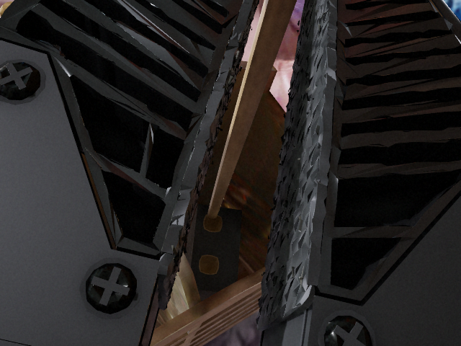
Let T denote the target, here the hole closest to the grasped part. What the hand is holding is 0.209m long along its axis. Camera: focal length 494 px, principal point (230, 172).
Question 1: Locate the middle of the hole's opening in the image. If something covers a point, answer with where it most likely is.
(212, 222)

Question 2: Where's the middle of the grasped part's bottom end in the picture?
(212, 214)

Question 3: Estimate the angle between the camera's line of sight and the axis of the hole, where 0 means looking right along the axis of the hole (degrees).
24

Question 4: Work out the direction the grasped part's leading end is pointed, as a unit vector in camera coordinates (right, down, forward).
[-0.11, 0.32, 0.94]

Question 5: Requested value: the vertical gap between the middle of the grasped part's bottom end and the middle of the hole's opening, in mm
3.4

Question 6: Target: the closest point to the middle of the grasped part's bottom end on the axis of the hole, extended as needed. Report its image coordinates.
(213, 220)

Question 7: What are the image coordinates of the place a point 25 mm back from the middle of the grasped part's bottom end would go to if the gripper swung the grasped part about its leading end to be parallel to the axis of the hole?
(220, 193)

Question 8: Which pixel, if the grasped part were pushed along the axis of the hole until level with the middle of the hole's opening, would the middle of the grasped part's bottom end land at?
(211, 216)

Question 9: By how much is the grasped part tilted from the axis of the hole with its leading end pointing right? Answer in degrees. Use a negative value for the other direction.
1

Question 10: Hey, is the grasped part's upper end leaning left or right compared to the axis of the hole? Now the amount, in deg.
1° left

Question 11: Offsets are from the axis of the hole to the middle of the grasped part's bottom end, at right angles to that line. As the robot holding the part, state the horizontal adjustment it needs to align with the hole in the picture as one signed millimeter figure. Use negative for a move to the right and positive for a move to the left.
-2.0 mm

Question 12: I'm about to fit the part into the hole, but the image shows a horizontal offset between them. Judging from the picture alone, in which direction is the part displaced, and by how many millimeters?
Left, 2.0 mm.

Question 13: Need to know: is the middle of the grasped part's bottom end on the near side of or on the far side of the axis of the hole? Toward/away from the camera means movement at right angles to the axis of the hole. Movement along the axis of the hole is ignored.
Far side

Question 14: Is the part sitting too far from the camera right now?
Yes

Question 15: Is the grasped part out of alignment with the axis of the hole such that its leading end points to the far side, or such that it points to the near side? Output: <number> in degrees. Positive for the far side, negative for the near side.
10

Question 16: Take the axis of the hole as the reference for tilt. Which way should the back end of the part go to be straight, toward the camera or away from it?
Away from the camera, by 10°.
